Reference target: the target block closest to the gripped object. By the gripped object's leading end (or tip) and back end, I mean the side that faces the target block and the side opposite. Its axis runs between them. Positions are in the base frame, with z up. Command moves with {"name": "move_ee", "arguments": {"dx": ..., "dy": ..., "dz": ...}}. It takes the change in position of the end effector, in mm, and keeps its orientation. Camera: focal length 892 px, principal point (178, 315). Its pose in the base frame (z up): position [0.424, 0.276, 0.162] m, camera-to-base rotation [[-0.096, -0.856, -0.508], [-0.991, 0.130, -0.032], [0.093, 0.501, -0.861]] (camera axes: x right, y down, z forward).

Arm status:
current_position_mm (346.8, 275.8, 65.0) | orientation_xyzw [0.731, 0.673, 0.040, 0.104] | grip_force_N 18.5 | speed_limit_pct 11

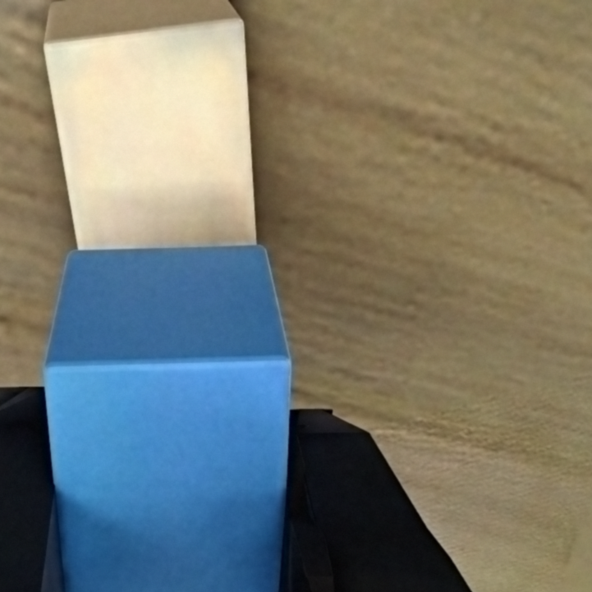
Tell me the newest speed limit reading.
11%
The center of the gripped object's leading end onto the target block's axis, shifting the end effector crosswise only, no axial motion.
{"name": "move_ee", "arguments": {"dx": 21.5, "dy": -3.0, "dz": 0.0}}
